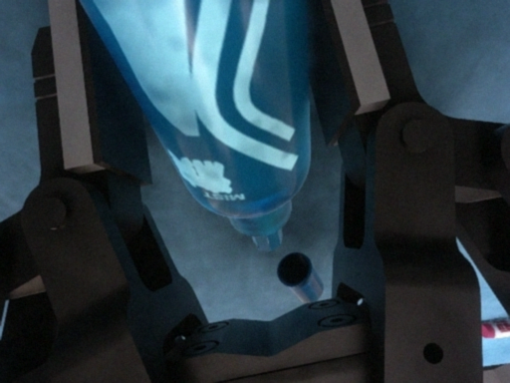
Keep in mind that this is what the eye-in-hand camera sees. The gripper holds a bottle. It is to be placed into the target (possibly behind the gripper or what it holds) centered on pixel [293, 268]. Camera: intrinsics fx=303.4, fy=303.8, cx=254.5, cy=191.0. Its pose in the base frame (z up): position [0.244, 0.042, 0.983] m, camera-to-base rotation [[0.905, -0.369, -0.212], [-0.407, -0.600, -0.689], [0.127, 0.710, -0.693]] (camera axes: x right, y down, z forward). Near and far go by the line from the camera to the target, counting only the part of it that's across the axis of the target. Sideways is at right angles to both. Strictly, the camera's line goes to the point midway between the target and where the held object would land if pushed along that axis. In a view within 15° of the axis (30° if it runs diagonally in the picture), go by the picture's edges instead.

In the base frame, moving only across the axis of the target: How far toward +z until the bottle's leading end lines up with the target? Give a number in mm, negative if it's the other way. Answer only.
7.1

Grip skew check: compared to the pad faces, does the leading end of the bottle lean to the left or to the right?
right

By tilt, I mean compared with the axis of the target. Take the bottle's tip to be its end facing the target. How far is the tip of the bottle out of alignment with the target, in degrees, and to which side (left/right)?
11 degrees, left

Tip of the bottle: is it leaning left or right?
Left.

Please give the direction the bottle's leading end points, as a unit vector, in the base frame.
[-0.23, -0.97, -0.10]

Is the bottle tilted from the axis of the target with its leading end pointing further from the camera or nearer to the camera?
further

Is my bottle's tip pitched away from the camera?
Yes.

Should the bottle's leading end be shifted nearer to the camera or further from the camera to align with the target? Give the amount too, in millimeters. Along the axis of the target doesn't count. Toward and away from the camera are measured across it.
8.1 mm nearer

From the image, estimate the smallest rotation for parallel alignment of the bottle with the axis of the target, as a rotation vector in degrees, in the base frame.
[-6, 0, 14]

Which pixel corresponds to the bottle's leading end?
(268, 238)

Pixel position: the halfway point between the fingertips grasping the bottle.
(206, 15)

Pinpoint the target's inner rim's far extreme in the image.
(285, 257)

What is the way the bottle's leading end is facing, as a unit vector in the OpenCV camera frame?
[0.17, 0.60, 0.78]

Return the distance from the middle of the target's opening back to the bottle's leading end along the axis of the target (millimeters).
20.4

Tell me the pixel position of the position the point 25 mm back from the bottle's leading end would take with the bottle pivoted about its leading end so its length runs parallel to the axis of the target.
(244, 207)

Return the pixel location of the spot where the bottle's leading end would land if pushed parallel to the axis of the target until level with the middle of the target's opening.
(283, 258)
